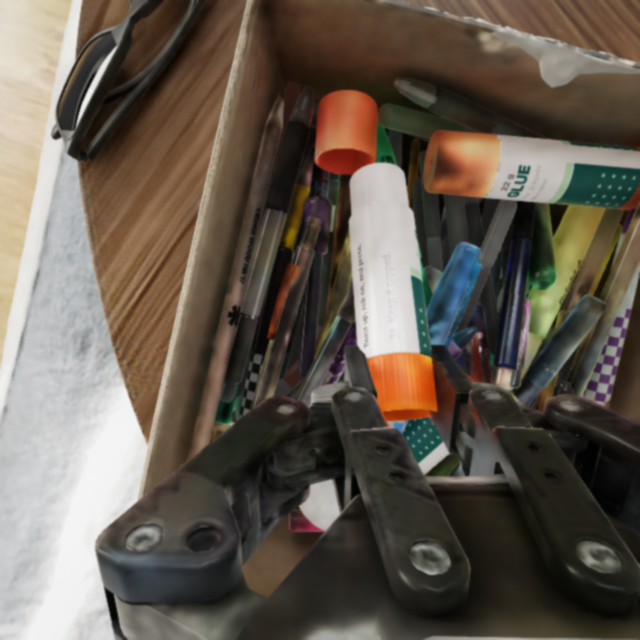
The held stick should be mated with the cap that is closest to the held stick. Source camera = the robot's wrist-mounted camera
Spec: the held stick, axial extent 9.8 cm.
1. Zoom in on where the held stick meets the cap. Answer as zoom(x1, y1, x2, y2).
zoom(180, 90, 460, 370)
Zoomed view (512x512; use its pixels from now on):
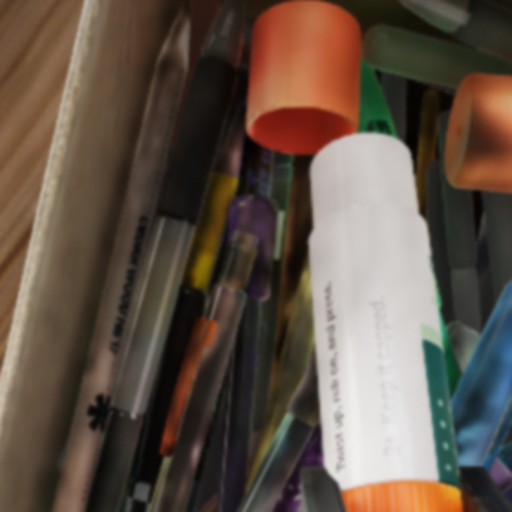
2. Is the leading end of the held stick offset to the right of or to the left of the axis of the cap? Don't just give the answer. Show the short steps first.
Leading end at [360, 167], cap at [301, 131]
Gap along the axis ≈ 8.6 mm
Pushed straight in, it lands at [361, 131]
Its miss has a component of 60.1 px right
Scale that way ≈ 4.29 px/mm
Offset = 60.1 / 4.29 = 14.0 mm
Answer: right
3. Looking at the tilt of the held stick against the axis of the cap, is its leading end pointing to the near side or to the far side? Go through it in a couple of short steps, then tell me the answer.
If it were straight, the held stick would be seen about 67° from end-on
It's seen about 53° from end-on
Its rear end leans 67 - 53 = 14° to the near side, so its leading end points to the far side
Answer: far side
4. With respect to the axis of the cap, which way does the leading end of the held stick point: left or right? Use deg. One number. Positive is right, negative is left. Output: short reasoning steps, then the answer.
Leading end at [360, 167]
50 mm back along its center line: [380, 362]
If it were straight, that would be at [352, 380]
The difference has a component of 24.1 px right
At about 4.62 px/mm, that's 24.1 / 4.62 = 5.2 mm
Its rear end leans asin(5.2 / 50) = 6° that way, so its leading end points left
Answer: -6
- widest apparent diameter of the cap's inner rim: 102 px
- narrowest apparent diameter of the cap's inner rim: 46 px
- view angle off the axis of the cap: 65°
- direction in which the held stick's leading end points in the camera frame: [-0.04, -0.93, 0.36]
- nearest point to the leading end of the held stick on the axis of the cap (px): [300, 166]
